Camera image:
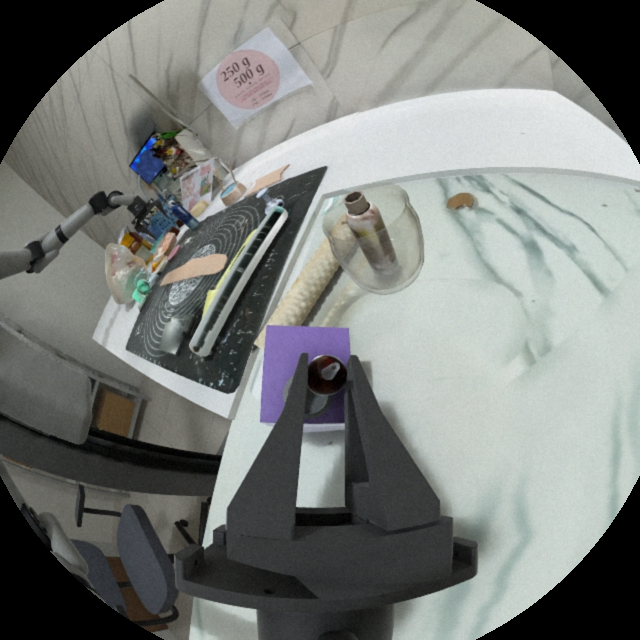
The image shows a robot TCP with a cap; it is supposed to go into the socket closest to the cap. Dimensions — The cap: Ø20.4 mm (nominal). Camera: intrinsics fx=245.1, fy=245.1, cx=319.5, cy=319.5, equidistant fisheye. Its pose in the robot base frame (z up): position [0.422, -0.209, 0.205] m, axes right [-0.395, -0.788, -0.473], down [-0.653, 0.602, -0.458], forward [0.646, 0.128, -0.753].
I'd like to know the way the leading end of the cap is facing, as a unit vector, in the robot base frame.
[0.43, 0.39, -0.82]

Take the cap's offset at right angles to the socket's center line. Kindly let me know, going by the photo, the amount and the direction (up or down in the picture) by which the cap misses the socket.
Up, 9 mm

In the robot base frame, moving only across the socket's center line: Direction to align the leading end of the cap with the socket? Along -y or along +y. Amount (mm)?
+y, 10 mm

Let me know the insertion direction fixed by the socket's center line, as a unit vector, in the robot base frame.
[0.30, 0.47, -0.83]

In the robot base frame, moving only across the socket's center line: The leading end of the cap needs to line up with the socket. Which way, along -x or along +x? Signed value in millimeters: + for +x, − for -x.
-5

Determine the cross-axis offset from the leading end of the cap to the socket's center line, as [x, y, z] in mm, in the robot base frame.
[-4.6, 10.2, 4.1]

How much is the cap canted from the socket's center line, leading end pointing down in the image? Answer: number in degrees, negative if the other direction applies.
-9

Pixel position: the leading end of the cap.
[323, 377]

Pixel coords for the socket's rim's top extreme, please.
[308, 375]

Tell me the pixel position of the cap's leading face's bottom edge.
[323, 396]

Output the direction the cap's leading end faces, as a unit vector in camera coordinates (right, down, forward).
[-0.09, 0.33, 0.94]

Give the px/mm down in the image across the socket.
1.7

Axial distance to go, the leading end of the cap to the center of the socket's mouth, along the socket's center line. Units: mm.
Hard to tell when looking along the axis: about 2 to 17 mm. A side view would help.

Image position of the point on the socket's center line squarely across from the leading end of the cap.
[308, 392]

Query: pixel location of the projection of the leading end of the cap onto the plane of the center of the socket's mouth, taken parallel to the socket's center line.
[322, 380]
